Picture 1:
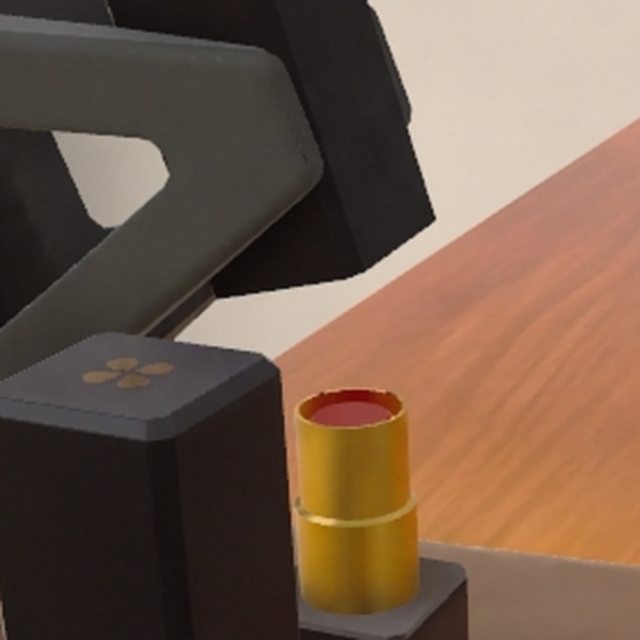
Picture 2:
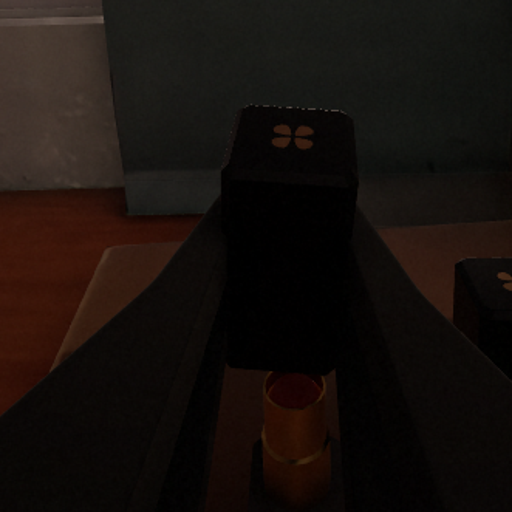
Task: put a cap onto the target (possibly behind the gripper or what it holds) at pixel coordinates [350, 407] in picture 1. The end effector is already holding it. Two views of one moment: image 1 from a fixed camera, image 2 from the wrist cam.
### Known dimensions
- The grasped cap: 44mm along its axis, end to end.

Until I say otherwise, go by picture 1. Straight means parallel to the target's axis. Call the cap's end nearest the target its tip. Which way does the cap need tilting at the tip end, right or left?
Left
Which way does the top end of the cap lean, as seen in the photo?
Left
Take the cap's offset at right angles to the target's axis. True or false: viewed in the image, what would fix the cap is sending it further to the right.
True
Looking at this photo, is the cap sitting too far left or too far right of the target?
It's sitting too far left.
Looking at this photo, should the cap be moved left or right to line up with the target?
It should be moved right.
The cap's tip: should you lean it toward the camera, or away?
away
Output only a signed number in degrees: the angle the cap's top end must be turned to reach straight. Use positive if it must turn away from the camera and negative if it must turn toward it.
-4
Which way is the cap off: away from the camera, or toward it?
away
